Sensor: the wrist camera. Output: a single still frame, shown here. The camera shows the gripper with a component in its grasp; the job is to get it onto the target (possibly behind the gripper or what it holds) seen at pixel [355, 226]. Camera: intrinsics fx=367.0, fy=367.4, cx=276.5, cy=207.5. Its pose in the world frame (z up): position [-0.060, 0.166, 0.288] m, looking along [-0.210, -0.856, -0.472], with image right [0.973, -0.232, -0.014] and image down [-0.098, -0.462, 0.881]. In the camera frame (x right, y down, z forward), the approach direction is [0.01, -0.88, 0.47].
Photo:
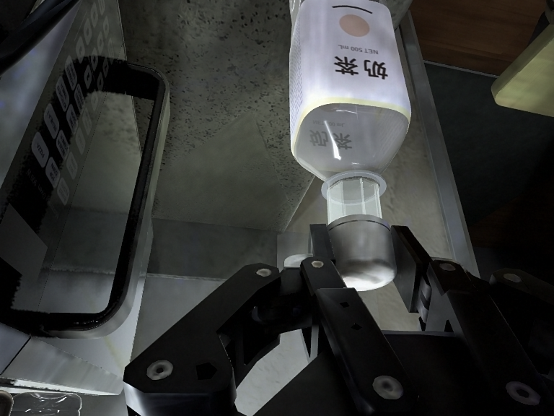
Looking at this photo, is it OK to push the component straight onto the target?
No. Swing the component's back end 7.2° further from the camera, pivoting on its leading end. Shift the component 0.3 cm further from the camera. Then guide it straight on.

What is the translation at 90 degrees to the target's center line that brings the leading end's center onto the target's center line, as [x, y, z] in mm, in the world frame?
[0.0, -2.5, 0.0]

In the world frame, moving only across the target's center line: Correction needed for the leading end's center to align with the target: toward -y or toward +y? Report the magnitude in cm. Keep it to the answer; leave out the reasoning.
0.3 cm -y

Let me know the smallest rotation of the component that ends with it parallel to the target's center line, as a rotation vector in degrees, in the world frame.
[7, 0, 0]

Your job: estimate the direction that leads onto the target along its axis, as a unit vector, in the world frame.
[0.00, 0.00, -1.00]

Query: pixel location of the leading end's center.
[356, 232]

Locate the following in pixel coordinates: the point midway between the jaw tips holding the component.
[355, 244]

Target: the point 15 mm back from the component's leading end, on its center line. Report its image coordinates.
[359, 262]

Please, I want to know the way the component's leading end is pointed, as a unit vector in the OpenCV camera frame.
[0.04, -0.82, 0.58]

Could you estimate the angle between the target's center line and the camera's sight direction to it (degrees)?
65.1

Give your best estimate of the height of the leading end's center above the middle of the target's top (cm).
0.4

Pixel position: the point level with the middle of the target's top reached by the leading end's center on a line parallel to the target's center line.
[355, 224]

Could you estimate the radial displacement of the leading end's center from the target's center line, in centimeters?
0.3
